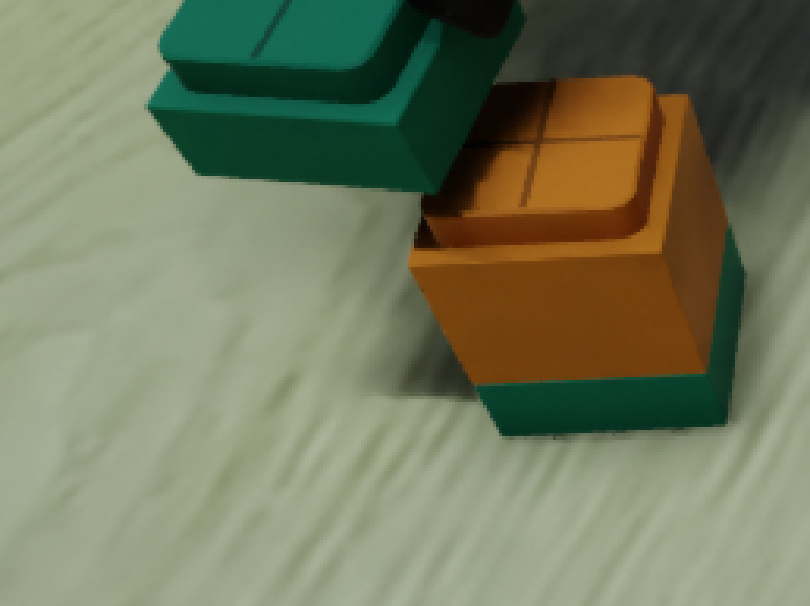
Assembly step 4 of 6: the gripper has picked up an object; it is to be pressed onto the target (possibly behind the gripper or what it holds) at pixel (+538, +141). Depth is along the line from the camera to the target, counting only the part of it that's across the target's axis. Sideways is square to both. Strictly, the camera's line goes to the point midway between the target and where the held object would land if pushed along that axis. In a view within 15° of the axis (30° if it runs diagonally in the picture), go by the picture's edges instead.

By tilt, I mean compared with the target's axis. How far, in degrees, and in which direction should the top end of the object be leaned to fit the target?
4° to the right

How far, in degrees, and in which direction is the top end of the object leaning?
4° to the left

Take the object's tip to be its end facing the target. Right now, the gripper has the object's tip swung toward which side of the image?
Right

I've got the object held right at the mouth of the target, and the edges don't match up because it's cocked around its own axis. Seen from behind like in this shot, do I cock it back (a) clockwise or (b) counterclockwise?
b

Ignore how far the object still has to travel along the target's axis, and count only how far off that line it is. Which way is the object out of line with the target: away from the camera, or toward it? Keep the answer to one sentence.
It is out of line away from the camera.

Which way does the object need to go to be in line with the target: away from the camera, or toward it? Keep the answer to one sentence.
It needs to go toward the camera.

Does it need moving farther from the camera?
No.

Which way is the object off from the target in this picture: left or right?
left

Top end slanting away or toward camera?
toward

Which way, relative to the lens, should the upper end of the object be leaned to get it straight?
Away from the lens
